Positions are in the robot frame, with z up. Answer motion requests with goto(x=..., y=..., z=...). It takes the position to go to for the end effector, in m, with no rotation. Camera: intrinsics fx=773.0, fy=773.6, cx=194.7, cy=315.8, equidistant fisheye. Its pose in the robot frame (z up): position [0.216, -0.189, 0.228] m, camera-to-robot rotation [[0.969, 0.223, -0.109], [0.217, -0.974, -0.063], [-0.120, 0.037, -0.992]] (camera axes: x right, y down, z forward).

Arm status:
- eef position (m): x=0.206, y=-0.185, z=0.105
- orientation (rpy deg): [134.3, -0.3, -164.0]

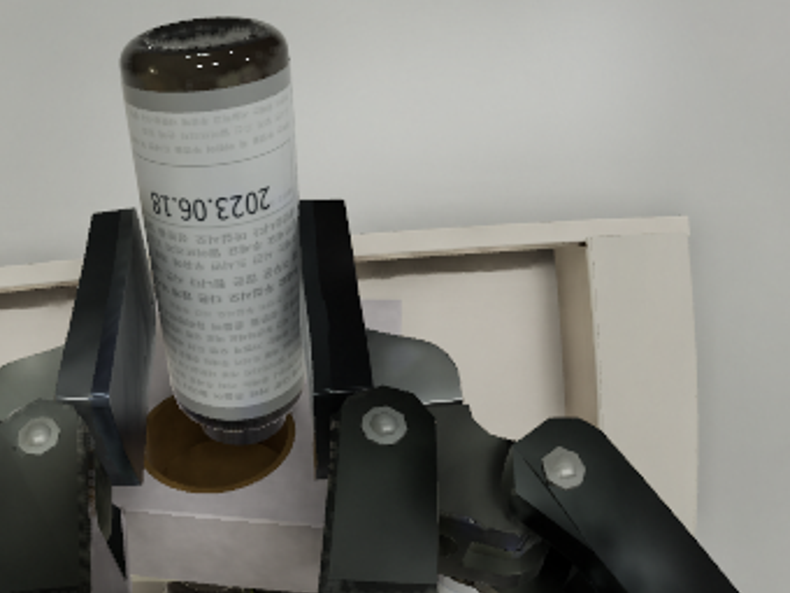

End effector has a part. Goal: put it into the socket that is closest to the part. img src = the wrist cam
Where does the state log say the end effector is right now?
x=0.206, y=-0.185, z=0.105

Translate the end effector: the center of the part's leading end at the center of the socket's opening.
goto(x=0.201, y=-0.192, z=0.092)

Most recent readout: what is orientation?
[134.3, -0.3, -164.0]

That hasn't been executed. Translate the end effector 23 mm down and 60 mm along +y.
goto(x=0.206, y=-0.125, z=0.082)
